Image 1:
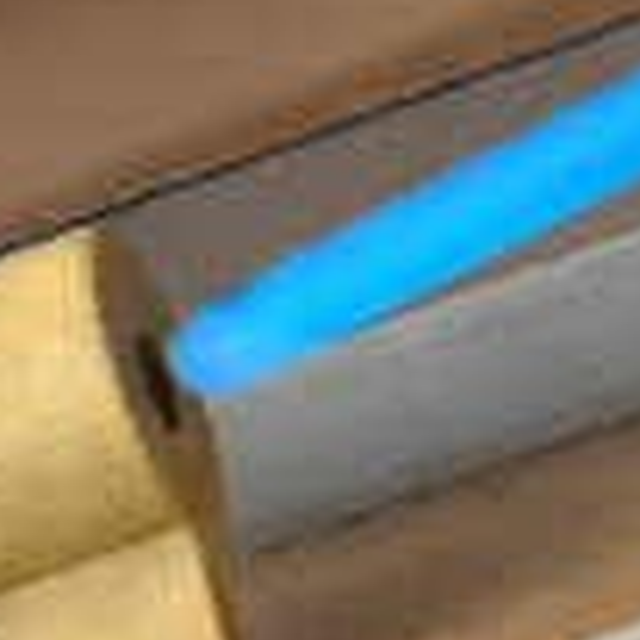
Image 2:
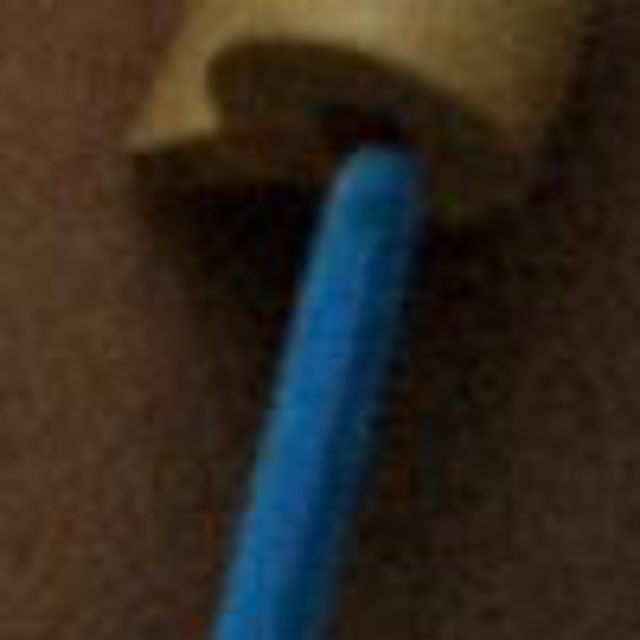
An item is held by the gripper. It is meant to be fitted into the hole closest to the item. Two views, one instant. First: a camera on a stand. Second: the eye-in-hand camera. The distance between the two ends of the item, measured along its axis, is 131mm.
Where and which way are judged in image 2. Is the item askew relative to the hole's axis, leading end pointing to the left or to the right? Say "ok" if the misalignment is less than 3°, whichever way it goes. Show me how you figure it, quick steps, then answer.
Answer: Leading end at [386, 159]
20 mm back along its center line: [313, 447]
If it were straight, that would be at [269, 446]
The difference has a component of 40.3 px to the right
At about 17.33 px/mm, that's 40.3 / 17.33 = 2.3 mm
Its tail end leans asin(2.3 / 20) = 7° that way, so its leading end points to the left
So: left

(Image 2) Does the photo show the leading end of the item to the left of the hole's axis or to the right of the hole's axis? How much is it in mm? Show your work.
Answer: Leading end at [386, 159], hole at [362, 135]
Gap along the axis ≈ 0.7 mm
Pushed straight in, it lands at [390, 149]
Its miss has a component of 30.9 px to the right
Scale that way ≈ 16.46 px/mm
Offset = 30.9 / 16.46 = 1.9 mm
So: right, 1.9 mm

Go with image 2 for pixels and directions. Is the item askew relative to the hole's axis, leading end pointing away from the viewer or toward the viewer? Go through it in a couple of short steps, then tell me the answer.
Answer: If it were straight, the item would be seen about 64° from end-on
It's seen about 59° from end-on
Its tail end leans 64 - 59 = 5° toward the viewer, so its leading end points away from the viewer
So: away
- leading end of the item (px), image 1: [173, 370]
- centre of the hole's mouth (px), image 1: [158, 381]
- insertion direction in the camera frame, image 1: [-0.92, 0.34, 0.21]
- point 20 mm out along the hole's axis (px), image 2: [245, 421]
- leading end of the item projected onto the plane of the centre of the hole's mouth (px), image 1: [162, 374]

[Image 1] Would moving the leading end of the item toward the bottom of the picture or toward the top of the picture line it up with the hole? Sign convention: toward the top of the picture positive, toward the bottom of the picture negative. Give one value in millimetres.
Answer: -0.3

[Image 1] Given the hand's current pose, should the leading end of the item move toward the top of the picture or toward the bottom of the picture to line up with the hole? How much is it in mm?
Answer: down, 0.3 mm
